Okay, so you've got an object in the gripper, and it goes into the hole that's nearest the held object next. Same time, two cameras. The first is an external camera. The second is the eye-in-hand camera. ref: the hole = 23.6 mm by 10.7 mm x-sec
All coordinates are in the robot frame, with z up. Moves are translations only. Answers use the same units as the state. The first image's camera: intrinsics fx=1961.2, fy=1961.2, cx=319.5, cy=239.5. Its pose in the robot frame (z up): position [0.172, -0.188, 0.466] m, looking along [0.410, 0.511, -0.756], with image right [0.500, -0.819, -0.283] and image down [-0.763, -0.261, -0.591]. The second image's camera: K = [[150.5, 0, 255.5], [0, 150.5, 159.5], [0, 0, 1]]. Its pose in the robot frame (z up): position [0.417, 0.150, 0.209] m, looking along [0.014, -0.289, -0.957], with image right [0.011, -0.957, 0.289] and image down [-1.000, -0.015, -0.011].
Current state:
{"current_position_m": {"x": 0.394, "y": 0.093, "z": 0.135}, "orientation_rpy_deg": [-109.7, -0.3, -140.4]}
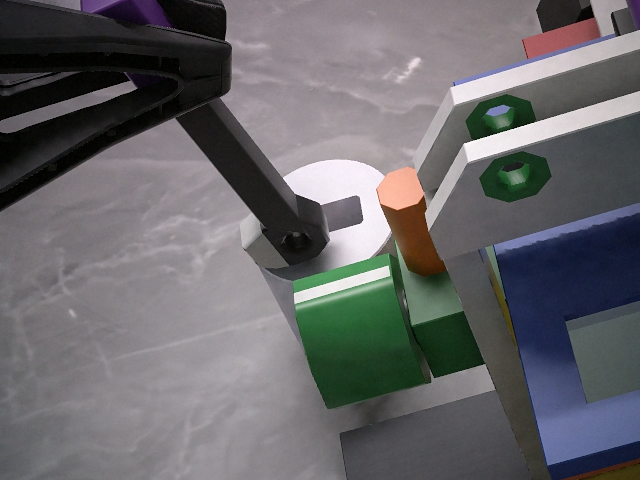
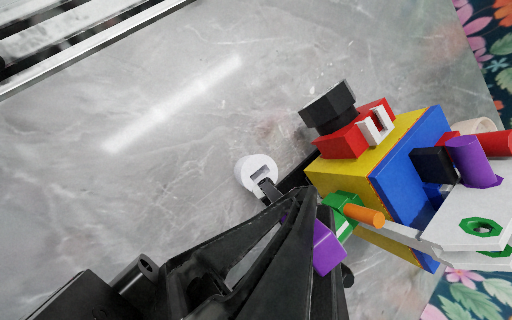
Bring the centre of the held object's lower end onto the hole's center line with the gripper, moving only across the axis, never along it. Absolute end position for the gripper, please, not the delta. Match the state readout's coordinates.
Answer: {"x": 0.406, "y": 0.094, "z": 0.135}

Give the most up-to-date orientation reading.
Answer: [-109.7, -0.3, -140.4]
